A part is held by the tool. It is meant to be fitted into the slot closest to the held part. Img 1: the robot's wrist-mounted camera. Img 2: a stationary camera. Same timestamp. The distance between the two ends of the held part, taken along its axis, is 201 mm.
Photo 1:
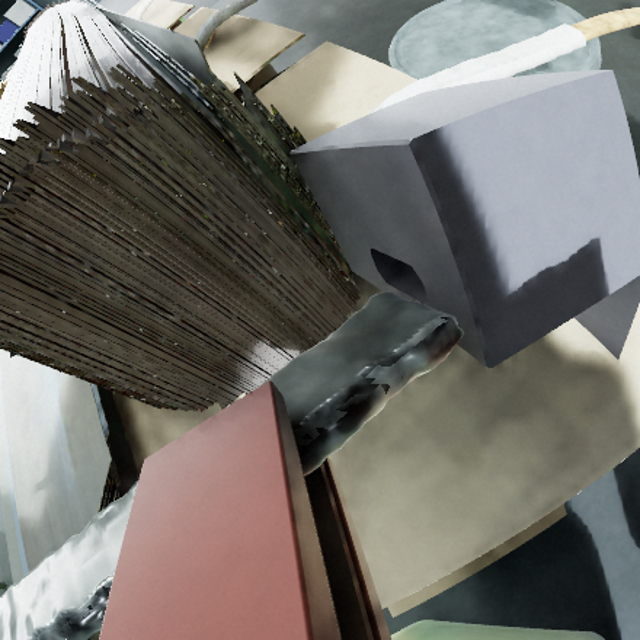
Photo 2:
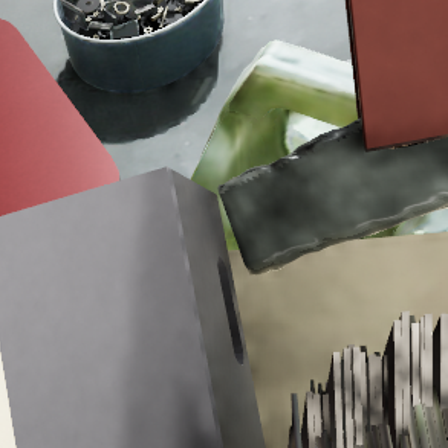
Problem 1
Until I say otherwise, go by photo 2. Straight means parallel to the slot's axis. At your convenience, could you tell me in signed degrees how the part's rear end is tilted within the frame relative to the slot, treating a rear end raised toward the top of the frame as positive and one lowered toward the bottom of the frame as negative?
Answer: +9°

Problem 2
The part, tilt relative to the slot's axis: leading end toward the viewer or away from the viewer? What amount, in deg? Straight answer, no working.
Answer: 5° toward

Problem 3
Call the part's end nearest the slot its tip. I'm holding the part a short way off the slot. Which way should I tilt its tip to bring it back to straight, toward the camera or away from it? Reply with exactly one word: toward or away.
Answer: away

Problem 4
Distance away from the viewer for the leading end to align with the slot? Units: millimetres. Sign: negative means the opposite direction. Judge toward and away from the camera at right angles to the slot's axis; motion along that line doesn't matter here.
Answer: -1.8
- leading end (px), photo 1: (425, 310)
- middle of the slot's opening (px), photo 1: (397, 275)
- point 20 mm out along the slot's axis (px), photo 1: (311, 323)
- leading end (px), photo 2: (232, 231)
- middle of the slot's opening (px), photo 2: (230, 310)
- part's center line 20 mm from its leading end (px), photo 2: (330, 193)
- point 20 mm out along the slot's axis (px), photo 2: (333, 292)
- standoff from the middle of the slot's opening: 3.2 mm
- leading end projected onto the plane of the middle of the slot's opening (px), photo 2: (216, 235)
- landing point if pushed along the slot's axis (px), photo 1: (440, 302)

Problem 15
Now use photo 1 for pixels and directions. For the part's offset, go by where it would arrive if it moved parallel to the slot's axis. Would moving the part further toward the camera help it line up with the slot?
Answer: No
